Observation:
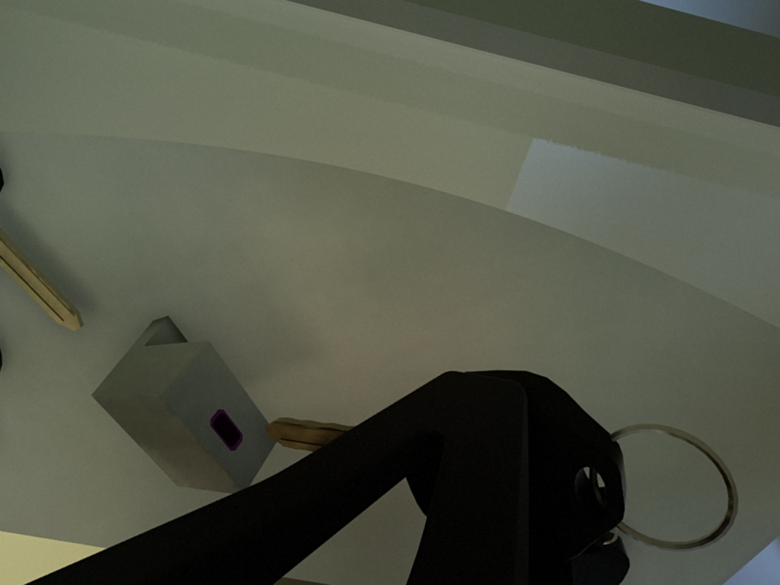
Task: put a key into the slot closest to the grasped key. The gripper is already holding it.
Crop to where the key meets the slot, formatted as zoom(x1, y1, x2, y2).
zoom(200, 320, 370, 490)
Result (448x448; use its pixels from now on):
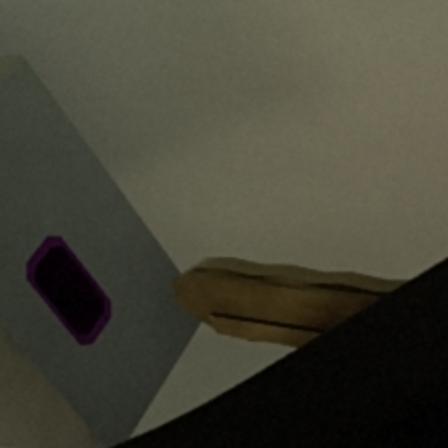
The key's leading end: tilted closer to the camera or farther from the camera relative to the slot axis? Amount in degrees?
1° farther
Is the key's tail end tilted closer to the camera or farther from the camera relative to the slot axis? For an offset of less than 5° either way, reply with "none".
none
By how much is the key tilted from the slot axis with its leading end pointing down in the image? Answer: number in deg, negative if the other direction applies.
-4
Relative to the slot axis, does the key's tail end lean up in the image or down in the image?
Down
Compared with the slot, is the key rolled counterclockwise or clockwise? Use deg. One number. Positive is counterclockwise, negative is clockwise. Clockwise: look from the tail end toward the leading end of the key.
-12
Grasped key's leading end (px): [181, 290]
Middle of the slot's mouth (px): [70, 290]
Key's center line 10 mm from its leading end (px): [263, 302]
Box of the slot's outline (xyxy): [35, 246, 103, 334]
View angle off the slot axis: 42°
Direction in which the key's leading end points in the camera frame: [-0.85, 0.05, 0.52]
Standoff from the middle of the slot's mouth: 14.4 mm
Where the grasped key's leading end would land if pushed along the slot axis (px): [72, 286]
